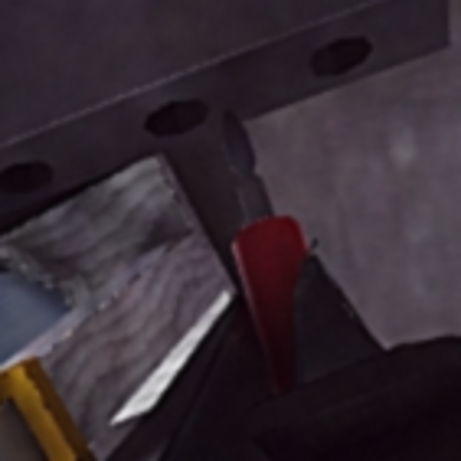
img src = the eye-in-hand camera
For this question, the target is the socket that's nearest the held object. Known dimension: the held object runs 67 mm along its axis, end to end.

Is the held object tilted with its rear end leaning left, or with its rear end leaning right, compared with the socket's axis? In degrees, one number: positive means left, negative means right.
1
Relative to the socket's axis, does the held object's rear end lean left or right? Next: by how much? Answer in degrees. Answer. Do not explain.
Left, 1°
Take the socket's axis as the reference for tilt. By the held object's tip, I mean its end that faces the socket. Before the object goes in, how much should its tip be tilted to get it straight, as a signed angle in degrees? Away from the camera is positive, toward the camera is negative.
-6°
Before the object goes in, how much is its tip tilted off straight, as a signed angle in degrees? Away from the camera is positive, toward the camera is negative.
+6°
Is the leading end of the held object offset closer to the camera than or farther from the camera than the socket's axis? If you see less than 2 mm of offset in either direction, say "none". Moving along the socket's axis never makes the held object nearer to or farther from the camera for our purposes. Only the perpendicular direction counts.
none
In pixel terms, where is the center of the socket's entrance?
[177, 118]
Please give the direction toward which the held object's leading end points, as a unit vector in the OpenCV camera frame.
[-0.26, -0.85, 0.47]
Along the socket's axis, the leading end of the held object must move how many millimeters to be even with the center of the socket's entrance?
3 mm
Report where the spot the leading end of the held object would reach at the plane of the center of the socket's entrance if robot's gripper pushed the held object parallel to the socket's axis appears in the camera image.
[224, 102]
